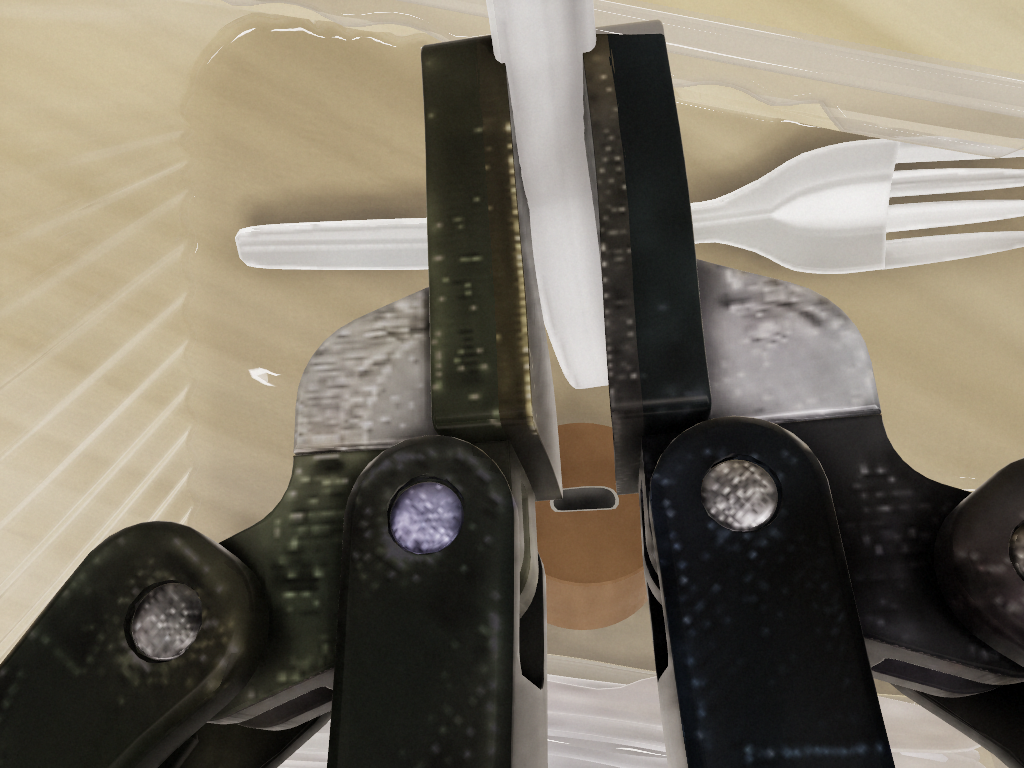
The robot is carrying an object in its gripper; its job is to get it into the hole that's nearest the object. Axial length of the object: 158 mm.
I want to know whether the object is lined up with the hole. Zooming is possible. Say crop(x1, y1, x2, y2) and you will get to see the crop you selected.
crop(380, 230, 750, 600)
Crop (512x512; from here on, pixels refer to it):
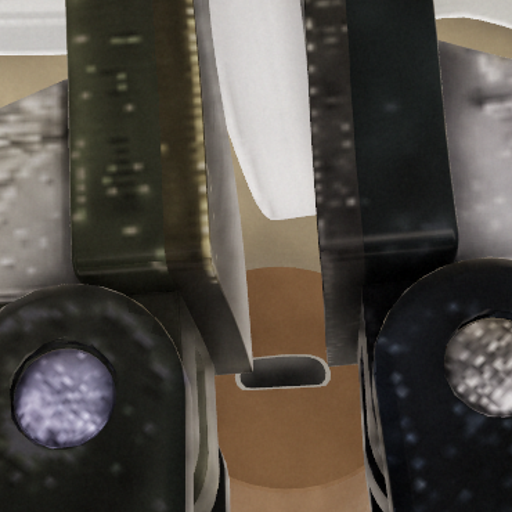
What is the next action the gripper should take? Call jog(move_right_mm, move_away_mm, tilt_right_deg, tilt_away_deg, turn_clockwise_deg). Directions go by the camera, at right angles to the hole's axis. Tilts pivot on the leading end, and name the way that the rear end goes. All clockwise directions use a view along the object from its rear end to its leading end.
jog(-0.4, -0.5, 7, 11, 0)
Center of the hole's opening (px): x=282, y=371
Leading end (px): x=300, y=212
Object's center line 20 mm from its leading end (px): x=282, y=127
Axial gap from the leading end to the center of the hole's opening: 36 mm
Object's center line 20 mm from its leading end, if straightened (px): x=311, y=95
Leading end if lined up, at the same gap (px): x=296, y=216
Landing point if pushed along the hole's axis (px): x=285, y=368
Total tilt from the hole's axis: 14°
